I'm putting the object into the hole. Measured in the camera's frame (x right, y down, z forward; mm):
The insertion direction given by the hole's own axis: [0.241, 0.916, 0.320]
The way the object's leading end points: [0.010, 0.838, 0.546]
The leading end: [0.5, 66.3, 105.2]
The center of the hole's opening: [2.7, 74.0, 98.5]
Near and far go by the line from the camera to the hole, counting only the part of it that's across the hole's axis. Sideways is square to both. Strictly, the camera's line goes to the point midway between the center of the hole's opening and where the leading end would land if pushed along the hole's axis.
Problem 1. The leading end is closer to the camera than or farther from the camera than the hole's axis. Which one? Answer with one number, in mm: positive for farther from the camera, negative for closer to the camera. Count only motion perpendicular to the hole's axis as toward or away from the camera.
9
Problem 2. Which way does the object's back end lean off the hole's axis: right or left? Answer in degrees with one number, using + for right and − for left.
8.3
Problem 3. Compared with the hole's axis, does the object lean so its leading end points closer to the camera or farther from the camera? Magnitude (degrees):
Farther, 17.3°
